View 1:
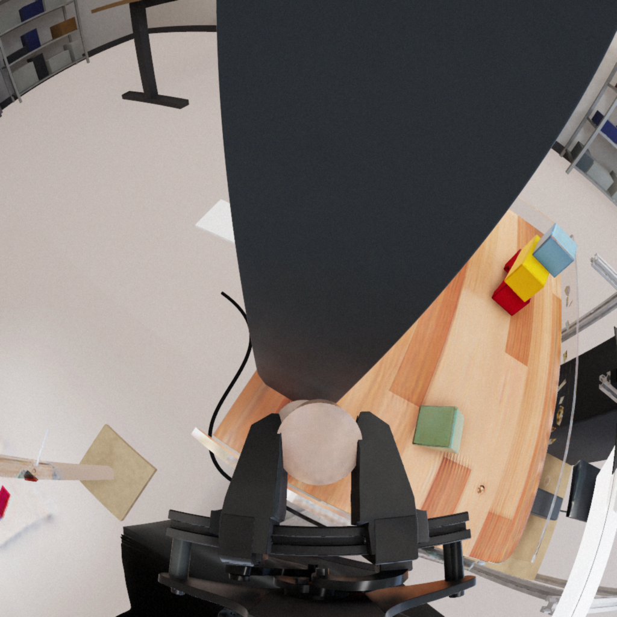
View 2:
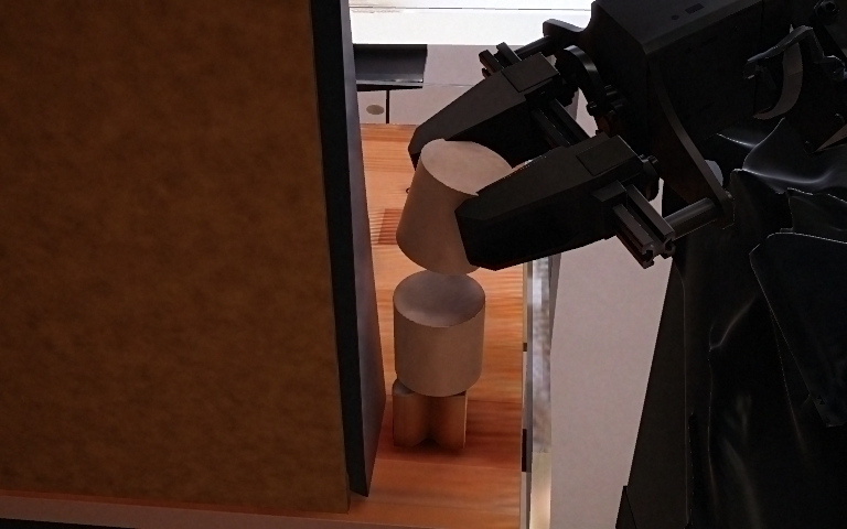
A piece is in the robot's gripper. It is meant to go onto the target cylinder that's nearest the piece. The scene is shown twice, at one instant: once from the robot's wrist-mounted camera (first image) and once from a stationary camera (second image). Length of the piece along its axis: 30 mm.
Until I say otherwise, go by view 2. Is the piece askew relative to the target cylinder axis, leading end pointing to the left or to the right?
left
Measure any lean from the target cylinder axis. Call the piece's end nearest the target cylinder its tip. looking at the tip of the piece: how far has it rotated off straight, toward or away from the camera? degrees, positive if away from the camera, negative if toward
+2°
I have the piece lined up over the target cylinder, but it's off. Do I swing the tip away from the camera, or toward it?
Toward the camera.
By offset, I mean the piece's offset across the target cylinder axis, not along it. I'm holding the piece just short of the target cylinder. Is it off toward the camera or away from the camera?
It's off away from the camera.
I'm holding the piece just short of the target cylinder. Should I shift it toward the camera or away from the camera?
I should shift it toward the camera.
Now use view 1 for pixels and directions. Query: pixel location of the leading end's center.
(319, 432)
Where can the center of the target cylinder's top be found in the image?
(303, 429)
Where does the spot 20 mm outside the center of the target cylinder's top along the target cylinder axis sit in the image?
(308, 425)
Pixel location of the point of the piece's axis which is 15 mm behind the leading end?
(319, 437)
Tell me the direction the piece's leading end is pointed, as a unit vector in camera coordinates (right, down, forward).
[0.03, 0.26, 0.97]
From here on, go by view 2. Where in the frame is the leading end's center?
(440, 244)
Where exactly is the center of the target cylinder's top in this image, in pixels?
(439, 296)
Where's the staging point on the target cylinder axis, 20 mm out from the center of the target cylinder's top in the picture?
(440, 244)
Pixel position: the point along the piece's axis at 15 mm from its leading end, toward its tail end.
(454, 206)
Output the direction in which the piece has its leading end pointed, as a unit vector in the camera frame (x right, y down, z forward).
[-0.26, 0.75, 0.61]
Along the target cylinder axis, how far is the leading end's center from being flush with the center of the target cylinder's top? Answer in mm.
16.0 mm
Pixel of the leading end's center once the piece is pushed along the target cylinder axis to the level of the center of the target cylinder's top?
(439, 285)
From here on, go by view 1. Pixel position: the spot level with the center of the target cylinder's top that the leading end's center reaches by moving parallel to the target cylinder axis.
(314, 434)
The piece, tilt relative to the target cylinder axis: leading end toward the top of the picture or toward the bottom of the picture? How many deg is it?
13 degrees up
